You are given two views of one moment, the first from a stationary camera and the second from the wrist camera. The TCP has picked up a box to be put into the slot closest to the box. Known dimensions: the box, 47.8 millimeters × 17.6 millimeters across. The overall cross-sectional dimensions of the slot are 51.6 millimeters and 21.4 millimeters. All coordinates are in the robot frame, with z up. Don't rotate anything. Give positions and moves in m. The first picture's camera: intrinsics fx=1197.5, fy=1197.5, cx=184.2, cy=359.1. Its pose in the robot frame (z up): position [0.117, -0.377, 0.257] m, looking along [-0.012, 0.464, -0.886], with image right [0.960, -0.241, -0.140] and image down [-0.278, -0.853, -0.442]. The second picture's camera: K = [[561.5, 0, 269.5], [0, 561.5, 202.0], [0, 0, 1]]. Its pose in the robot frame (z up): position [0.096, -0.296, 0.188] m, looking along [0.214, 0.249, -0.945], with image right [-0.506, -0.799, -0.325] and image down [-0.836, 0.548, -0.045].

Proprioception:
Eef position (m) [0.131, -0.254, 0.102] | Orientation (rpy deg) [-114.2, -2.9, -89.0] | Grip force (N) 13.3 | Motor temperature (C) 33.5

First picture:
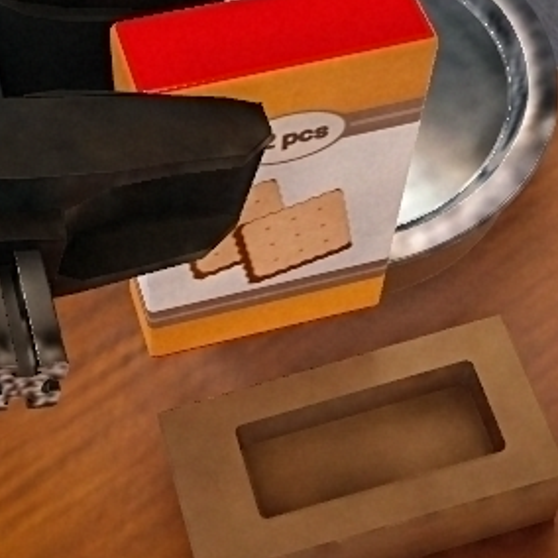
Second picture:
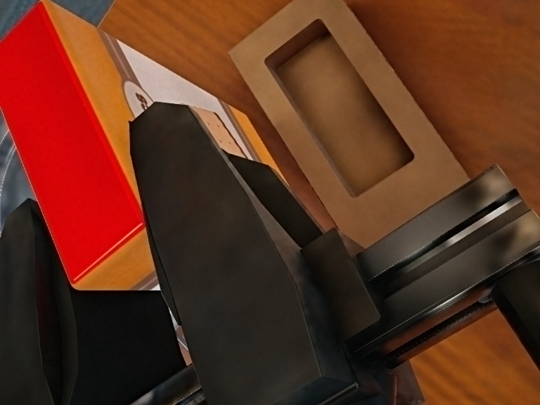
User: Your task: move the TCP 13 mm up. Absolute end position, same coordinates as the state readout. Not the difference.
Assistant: [0.131, -0.254, 0.115]
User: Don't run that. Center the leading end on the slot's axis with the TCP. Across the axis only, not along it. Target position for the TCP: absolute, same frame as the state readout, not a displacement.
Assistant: [0.146, -0.283, 0.102]
